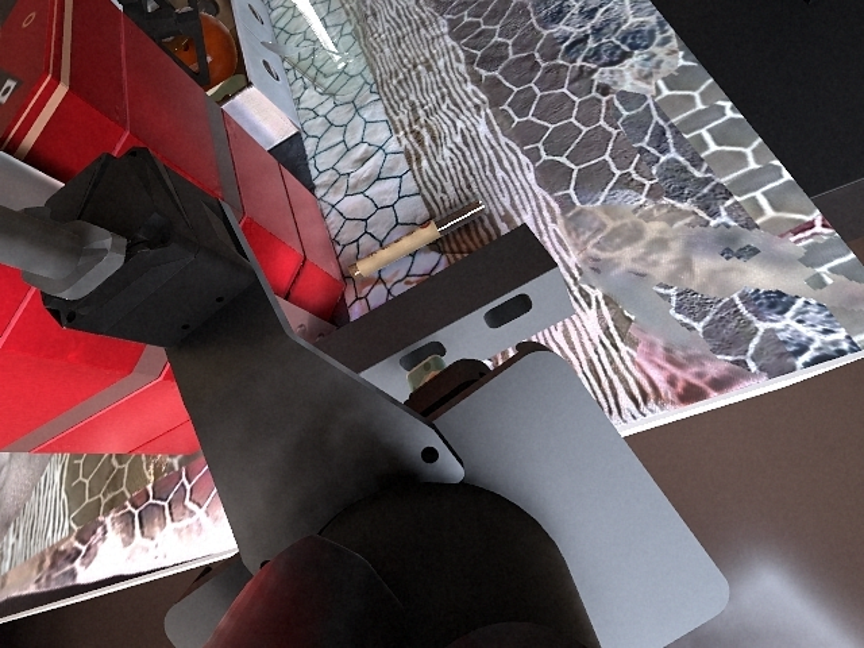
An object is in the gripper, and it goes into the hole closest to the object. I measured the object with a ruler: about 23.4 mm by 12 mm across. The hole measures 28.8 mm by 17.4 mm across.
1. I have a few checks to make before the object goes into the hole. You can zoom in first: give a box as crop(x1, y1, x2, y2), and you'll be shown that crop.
crop(360, 300, 500, 440)
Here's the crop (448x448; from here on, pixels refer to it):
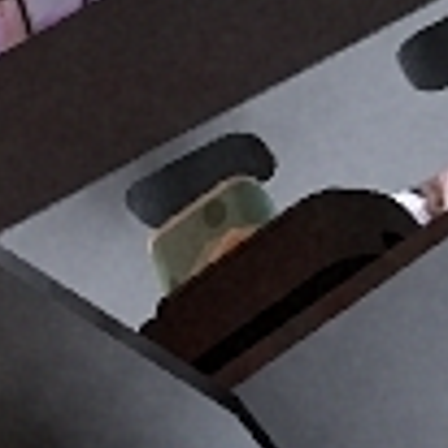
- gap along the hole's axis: 14 mm
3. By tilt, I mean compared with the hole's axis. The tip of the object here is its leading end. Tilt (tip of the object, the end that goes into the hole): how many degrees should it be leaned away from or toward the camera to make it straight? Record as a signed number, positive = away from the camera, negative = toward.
-12°
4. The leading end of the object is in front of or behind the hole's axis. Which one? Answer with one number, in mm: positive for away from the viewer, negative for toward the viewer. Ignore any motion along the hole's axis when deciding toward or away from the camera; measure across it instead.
-5
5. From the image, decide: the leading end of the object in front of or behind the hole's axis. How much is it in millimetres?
5 mm in front
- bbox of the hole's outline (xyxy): [124, 131, 277, 230]
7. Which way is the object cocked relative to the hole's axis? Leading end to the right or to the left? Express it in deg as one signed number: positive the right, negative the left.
-4
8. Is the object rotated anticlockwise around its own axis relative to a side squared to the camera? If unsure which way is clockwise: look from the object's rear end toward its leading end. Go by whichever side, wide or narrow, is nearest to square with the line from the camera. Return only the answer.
yes
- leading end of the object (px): (208, 221)
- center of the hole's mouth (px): (201, 182)
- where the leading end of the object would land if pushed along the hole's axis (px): (193, 166)
